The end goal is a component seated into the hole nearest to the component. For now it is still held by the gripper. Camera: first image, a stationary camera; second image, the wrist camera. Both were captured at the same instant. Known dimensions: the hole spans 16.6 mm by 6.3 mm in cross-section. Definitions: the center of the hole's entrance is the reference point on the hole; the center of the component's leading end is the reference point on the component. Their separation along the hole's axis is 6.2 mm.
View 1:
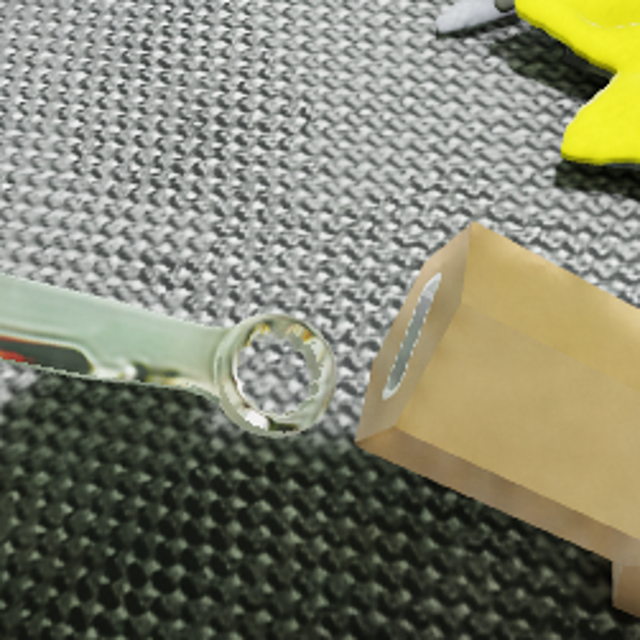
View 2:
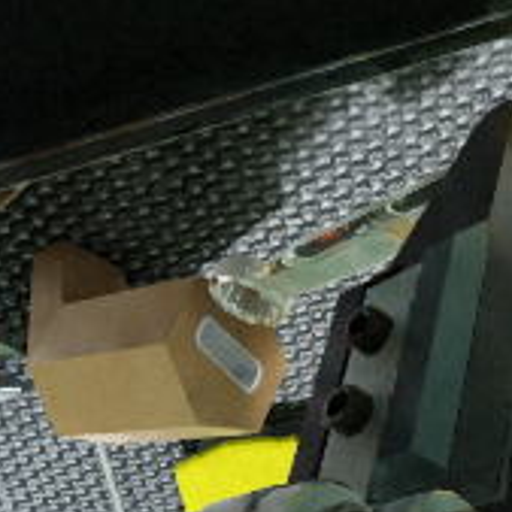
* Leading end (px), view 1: (332, 389)
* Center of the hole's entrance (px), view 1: (411, 335)
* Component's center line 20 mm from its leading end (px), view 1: (182, 352)
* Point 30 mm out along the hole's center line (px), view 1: (199, 231)
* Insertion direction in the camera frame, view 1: [0.87, 0.42, 0.26]
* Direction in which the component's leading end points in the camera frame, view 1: [0.88, 0.23, 0.42]
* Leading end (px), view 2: (229, 299)
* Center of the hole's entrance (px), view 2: (229, 354)
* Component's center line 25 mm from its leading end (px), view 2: (303, 270)
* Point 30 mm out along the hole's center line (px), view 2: (348, 334)
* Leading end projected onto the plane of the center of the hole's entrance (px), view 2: (206, 304)
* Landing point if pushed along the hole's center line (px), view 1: (374, 408)
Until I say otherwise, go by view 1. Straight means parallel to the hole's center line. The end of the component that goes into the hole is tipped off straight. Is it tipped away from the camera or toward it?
away
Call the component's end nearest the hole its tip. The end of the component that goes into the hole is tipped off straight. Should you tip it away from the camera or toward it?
toward
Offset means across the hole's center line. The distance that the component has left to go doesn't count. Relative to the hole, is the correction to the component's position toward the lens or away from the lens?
Toward the lens
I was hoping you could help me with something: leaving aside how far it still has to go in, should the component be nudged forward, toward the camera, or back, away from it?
forward
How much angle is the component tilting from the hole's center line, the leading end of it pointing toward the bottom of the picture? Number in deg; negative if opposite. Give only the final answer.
-10
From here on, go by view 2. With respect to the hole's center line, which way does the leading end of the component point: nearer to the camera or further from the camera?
Further
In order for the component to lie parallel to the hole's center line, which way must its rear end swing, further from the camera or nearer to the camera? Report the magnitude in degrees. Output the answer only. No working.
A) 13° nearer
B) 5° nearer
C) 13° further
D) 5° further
C
